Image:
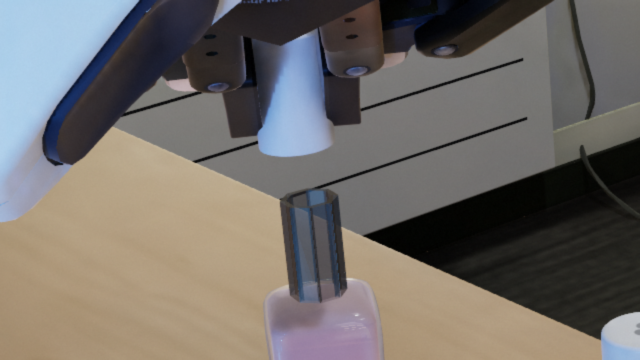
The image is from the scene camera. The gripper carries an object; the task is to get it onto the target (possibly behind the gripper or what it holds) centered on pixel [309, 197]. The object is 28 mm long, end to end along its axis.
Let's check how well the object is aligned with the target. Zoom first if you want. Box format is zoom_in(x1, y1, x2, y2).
zoom_in(200, 20, 460, 280)
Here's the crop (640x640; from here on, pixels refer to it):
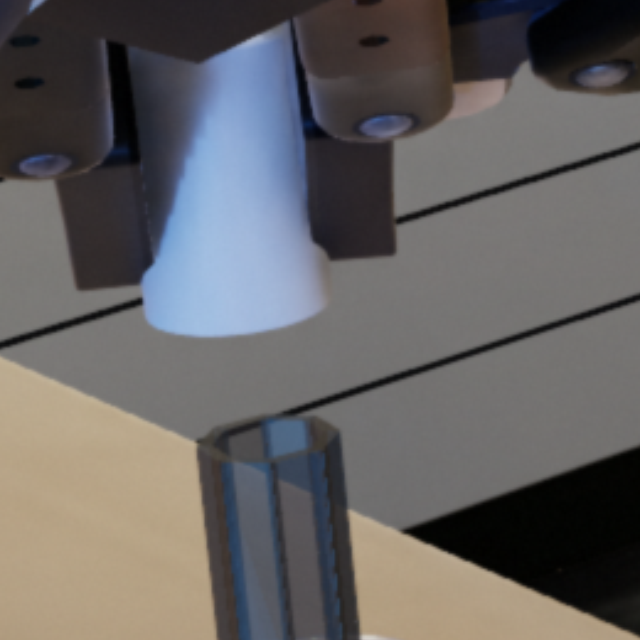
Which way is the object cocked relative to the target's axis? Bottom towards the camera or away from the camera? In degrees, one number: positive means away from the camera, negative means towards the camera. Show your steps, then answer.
Bottom at (239, 306)
20 mm back along its center line: (215, 101)
If it were straight, that would be at (216, 102)
The difference has a component of 1.3 px away from the camera
At about 3.05 px/mm, that's 1.3 / 3.05 = 0.4 mm
Its rear end leans asin(0.4 / 20) = 1° that way, so its bottom points towards the camera
Answer: -1
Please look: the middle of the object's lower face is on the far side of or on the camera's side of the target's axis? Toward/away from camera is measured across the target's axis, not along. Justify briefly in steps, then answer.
Bottom at (239, 306), target at (268, 438)
Gap along the axis ≈ 12.6 mm
Pushed straight on, it lands at (253, 431)
Its miss has a component of 7.9 px away from the camera
Scale that way ≈ 3.68 px/mm
Offset = 7.9 / 3.68 = 2.1 mm
Answer: Far side
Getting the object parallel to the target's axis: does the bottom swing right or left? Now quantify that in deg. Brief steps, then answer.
Bottom at (239, 306)
20 mm back along its center line: (215, 101)
If it were straight, that would be at (216, 102)
The difference has a component of 1.1 px left
At about 10.83 px/mm, that's 1.1 / 10.83 = 0.1 mm
Its rear end leans asin(0.1 / 20) = 0° that way
Answer: 0°
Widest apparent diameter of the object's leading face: 190 px
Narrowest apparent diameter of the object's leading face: 57 px
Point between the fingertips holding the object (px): (222, 159)
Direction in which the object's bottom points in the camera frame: [0.11, 0.94, 0.32]
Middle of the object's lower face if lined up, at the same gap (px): (254, 312)
